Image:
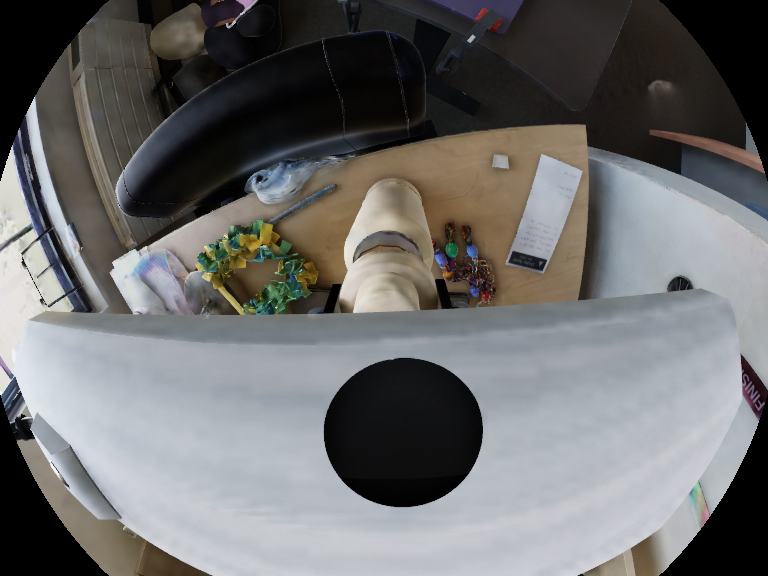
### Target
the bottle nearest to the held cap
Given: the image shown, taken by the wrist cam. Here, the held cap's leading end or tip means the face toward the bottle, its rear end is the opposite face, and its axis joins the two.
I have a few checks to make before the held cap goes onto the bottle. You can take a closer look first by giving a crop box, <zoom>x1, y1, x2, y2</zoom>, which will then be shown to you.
<zoom>300, 180, 450, 330</zoom>
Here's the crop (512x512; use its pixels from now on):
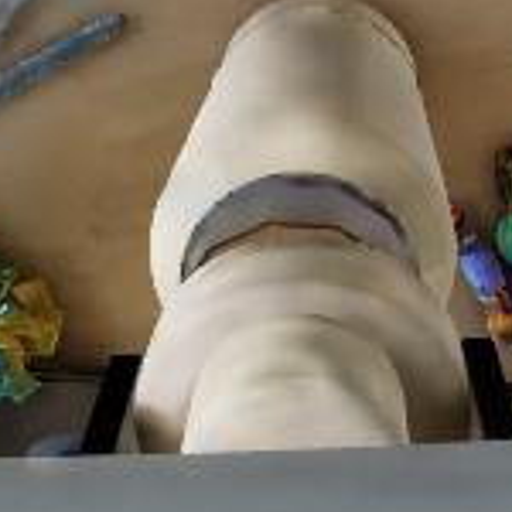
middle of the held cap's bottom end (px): (305, 376)
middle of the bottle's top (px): (296, 333)
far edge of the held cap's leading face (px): (295, 496)
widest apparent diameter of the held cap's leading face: 312 px
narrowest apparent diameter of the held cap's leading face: 262 px
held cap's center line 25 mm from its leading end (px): (302, 444)
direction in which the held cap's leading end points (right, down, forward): [0.04, -0.54, 0.84]
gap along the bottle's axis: 3.00 cm
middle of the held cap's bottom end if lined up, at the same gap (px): (290, 401)
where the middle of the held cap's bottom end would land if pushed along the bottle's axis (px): (310, 310)
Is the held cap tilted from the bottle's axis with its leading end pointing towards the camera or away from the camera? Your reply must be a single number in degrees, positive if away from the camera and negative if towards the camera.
0.5
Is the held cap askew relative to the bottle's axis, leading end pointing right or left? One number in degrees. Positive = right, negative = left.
-0.6
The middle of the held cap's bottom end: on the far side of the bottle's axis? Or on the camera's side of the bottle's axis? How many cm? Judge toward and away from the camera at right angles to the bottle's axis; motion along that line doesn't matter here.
camera's side, 0.71 cm
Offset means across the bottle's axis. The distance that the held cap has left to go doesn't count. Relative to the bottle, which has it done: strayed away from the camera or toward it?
toward
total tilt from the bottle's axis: 0.8 deg
